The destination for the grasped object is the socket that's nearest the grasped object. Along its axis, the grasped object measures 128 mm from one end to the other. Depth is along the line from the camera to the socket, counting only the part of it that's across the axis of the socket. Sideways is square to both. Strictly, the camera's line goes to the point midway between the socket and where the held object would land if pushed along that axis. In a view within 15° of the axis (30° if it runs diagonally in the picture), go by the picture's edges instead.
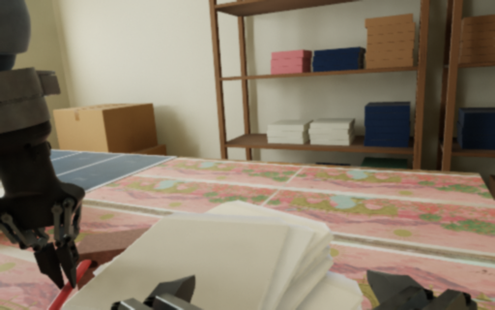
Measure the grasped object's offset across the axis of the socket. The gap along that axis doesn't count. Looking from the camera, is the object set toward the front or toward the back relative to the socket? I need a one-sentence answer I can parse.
It is set toward the front.
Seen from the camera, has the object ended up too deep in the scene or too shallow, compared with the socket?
Too shallow
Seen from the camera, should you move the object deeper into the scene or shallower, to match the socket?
Deeper
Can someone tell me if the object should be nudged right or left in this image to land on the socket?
It should be nudged right.
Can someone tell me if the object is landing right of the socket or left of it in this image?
It's landing left of it.
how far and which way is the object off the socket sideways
7 mm left
